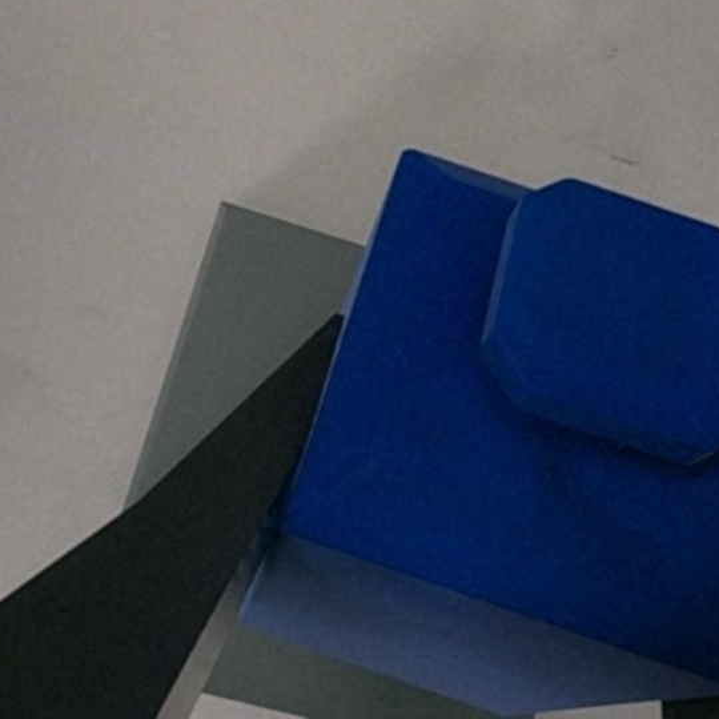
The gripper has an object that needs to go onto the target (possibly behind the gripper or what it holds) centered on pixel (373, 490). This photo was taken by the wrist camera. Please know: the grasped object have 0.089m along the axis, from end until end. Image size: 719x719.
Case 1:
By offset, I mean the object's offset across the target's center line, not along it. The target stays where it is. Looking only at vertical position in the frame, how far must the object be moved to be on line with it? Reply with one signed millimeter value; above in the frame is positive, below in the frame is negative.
-1 mm

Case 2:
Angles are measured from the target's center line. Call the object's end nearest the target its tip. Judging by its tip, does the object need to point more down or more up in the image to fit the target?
up

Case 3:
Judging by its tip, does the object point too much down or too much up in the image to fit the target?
down

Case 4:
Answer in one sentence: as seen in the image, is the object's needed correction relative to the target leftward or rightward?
Its needed correction is leftward.

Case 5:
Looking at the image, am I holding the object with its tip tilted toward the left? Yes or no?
Yes

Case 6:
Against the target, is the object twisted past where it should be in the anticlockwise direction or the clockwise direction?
clockwise
